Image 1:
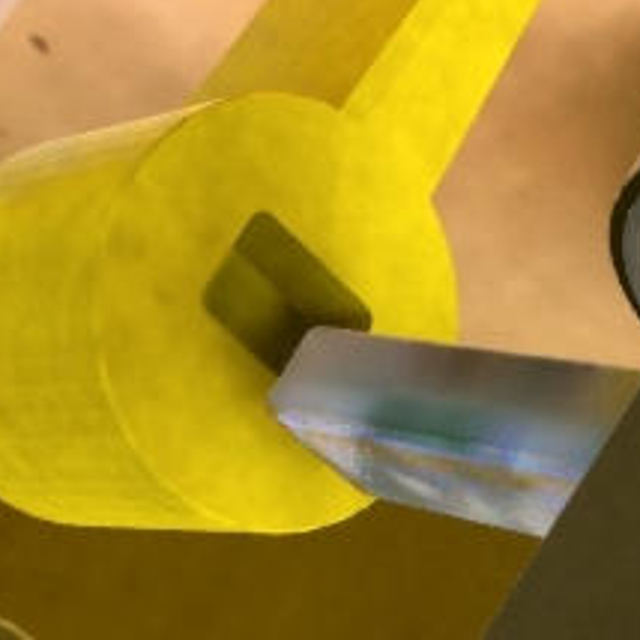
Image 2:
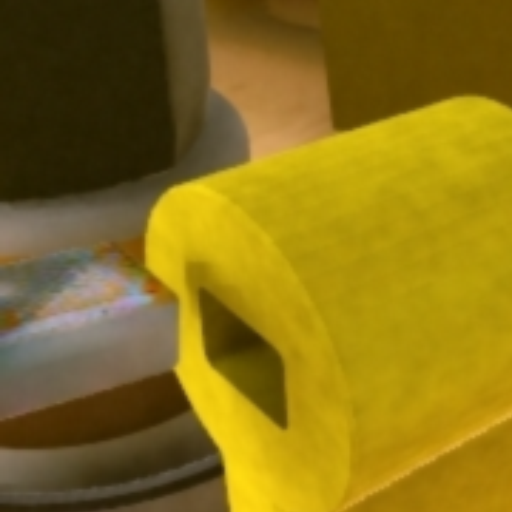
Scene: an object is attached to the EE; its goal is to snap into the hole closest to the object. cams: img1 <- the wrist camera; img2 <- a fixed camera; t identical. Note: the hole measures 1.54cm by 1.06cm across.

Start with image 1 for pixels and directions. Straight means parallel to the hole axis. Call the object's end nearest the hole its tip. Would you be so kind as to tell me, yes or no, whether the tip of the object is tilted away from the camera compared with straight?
Yes

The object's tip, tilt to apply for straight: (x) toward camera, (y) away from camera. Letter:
x

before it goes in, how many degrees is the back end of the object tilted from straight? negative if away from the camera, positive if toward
+1.9°

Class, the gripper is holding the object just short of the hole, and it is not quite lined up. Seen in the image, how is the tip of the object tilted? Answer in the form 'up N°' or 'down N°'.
up 7.0°

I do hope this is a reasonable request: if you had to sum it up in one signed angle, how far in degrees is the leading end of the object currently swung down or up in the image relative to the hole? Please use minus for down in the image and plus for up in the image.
+7.0°

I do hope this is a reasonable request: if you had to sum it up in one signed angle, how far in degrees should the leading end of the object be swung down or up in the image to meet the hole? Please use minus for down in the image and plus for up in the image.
-7.0°

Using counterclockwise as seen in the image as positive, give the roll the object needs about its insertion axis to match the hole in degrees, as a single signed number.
-4.0

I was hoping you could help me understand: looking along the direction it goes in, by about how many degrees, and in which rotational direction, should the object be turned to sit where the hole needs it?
4.0° clockwise

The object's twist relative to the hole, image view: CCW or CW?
CCW

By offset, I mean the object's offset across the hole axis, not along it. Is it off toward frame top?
No

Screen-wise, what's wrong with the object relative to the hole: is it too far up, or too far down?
It's too far down on the screen.

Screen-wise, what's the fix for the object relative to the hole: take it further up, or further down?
Take it further up on the screen.
